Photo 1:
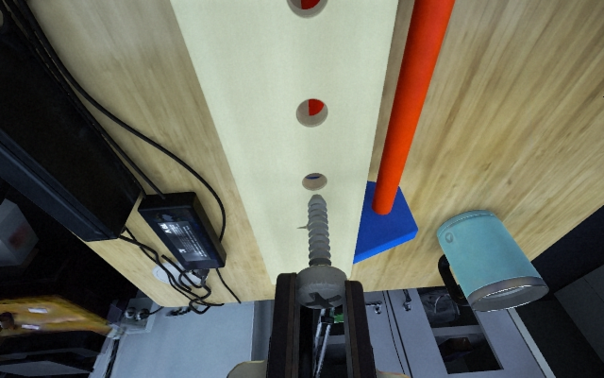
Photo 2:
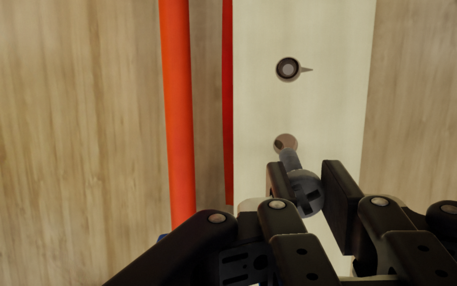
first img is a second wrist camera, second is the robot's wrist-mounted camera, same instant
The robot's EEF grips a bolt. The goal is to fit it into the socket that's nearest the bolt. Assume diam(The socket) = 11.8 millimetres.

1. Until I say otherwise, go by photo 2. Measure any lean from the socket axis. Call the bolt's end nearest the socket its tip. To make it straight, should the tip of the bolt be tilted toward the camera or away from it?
The tip should be tilted 3° away from the camera.

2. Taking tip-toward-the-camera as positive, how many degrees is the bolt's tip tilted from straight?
3 degrees

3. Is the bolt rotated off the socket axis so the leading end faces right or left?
Left

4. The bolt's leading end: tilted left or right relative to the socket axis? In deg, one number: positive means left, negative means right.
+3
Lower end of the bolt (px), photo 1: (316, 198)
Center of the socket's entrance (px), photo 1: (314, 182)
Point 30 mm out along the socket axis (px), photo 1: (321, 230)
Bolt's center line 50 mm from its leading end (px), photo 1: (321, 300)
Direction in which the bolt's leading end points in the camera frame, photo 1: [0.00, -0.70, 0.71]
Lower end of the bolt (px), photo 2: (286, 152)
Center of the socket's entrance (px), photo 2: (285, 145)
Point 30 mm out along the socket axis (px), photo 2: (289, 165)
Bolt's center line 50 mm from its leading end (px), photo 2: (302, 199)
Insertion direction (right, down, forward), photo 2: [0.07, -0.31, 0.95]
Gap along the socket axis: 11.3 mm
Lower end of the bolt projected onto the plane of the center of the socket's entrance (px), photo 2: (285, 145)
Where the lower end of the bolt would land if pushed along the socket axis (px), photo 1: (314, 181)
